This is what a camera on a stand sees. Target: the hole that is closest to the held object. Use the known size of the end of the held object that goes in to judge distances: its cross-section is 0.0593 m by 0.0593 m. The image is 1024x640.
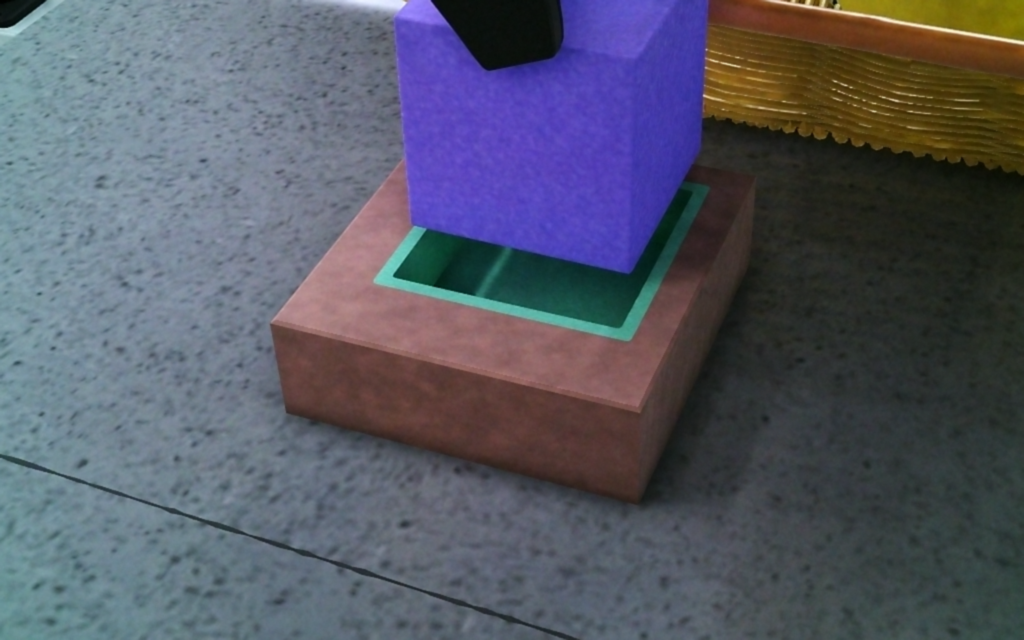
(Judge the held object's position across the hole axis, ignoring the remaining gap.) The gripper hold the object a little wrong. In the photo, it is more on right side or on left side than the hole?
Right side
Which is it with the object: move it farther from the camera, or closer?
Move it closer to the camera, 15 mm.
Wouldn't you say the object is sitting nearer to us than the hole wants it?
No
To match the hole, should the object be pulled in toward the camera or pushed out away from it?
Pulled in
